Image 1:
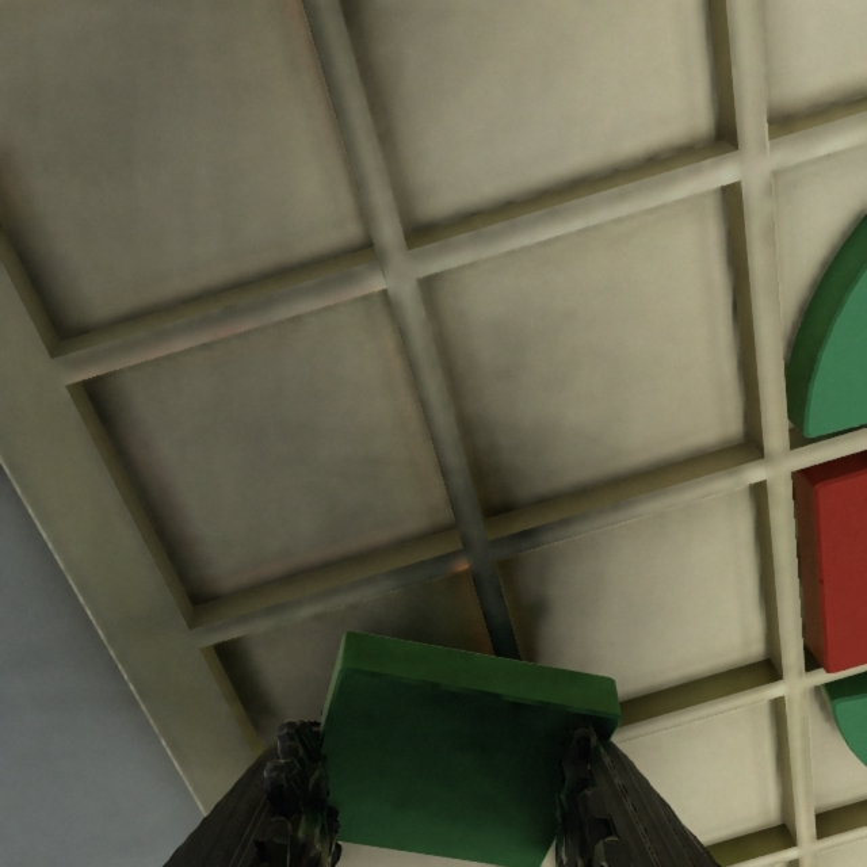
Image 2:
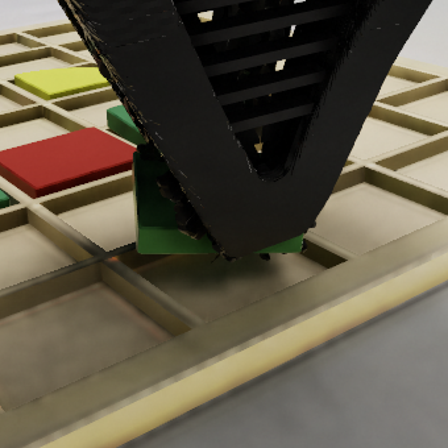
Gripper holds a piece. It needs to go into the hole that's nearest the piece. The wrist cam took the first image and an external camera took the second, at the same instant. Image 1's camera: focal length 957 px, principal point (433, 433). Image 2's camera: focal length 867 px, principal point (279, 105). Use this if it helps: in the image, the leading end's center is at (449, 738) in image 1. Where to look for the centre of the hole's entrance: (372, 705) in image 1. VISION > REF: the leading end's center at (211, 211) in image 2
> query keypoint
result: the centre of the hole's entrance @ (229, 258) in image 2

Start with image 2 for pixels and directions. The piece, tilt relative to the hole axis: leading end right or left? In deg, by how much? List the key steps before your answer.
Leading end at (211, 211)
10 mm back along its center line: (216, 158)
If it were straight, that would be at (207, 156)
The difference has a component of 8.9 px right
At about 6.1 px/mm, that's 8.9 / 6.1 = 1.5 mm
Its rear end leans asin(1.5 / 10) = 9° that way, so its leading end points left
Answer: left, 9°
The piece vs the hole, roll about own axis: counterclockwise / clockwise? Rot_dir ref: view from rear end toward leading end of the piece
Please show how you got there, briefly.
Across its leading end, its midline runs from (134, 211) to (286, 211)
Matched to the hole, that would run from (144, 230) to (272, 193)
So it's rolled about 28° clockwise
Answer: clockwise
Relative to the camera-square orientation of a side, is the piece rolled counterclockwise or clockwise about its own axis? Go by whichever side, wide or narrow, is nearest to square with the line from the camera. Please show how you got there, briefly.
Across its leading end, its midline runs from (134, 211) to (286, 211)
Square to the camera, that would run from (134, 204) to (288, 217)
So it's rolled about 9° counterclockwise
Answer: counterclockwise
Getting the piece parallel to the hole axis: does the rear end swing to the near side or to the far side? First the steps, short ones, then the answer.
If it were straight, the piece would be seen about 65° from end-on
It's seen about 59° from end-on
Its rear end leans 65 - 59 = 6° to the near side, so its leading end points to the far side
Answer: far side
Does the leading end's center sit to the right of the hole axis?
no
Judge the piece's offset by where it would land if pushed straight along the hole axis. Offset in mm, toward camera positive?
-6.8 mm
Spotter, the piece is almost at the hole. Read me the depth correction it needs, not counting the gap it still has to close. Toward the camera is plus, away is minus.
+6.8 mm
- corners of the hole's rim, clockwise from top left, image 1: (195, 646), (469, 566), (527, 756), (288, 825)
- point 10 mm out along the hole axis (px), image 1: (380, 782)
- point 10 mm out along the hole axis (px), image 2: (225, 202)
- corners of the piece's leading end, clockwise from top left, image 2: (131, 173), (273, 175), (302, 253), (136, 254)
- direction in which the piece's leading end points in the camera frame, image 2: [-0.11, 0.91, 0.39]
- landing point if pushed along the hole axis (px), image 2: (214, 241)
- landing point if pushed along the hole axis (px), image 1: (441, 698)
